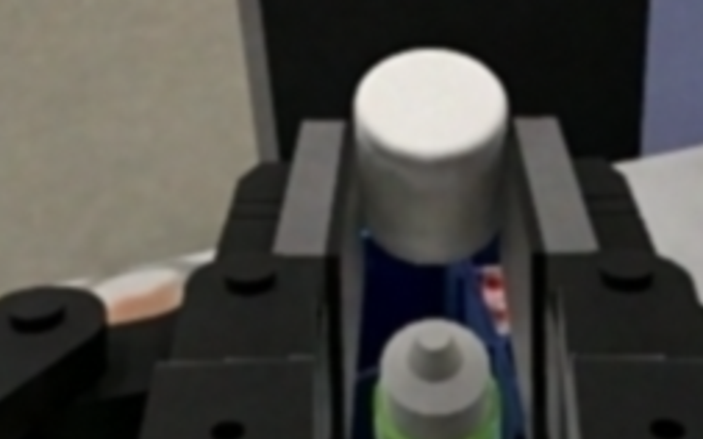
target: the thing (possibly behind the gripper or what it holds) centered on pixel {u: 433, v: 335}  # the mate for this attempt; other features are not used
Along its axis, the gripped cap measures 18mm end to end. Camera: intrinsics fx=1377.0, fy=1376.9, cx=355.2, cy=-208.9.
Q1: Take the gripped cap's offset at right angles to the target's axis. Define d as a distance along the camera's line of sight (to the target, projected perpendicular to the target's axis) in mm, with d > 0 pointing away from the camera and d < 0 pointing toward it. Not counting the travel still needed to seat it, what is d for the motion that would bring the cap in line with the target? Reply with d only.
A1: 3.7
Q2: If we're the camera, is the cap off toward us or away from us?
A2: toward us
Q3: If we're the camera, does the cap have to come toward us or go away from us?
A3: away from us
